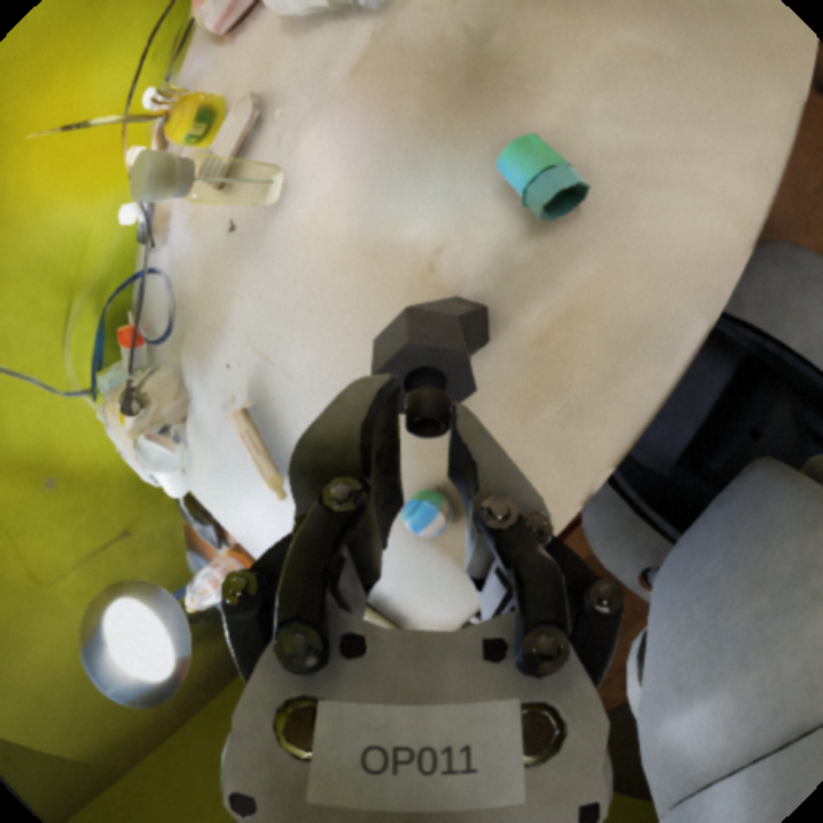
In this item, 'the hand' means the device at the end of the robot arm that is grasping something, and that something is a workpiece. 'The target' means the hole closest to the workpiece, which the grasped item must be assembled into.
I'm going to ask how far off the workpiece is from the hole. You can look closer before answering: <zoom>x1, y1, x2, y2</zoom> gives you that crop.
<zoom>330, 320, 500, 490</zoom>
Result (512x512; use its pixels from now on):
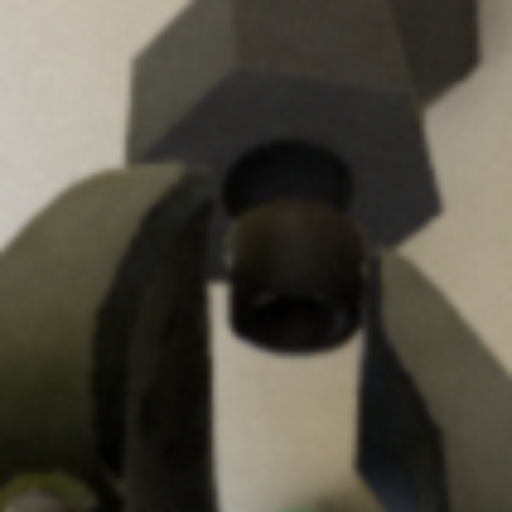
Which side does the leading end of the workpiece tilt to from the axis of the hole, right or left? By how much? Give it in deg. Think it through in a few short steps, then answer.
Leading end at [296, 243]
10 mm back along its center line: [294, 313]
If it were straight, that would be at [301, 306]
The difference has a component of 7.8 px left
At about 9.04 px/mm, that's 7.8 / 9.04 = 0.9 mm
Its tail end leans asin(0.9 / 10) = 5° that way, so its leading end points right
Final answer: 5 degrees right
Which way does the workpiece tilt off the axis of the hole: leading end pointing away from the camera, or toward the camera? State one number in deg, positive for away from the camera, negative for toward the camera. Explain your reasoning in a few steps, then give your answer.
If it were straight, the workpiece would be seen about 44° from end-on
It's seen about 51° from end-on
Its tail end leans 51 - 44 = 7° away from the camera, so its leading end points toward the camera
Final answer: -7
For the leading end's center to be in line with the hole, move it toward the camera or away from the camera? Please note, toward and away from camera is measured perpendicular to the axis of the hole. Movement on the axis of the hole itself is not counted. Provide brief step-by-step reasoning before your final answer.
Leading end at [296, 243], hole at [288, 192]
Gap along the axis ≈ 14.8 mm
Pushed straight in, it lands at [289, 162]
Its miss has a component of 29.8 px toward the camera
Scale that way ≈ 5.96 px/mm
Offset = 29.8 / 5.96 = 5.0 mm
Final answer: away
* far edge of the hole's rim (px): [292, 240]
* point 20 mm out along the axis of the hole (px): [297, 305]
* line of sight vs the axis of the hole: 41 degrees
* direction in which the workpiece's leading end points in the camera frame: [0.05, -0.80, 0.60]
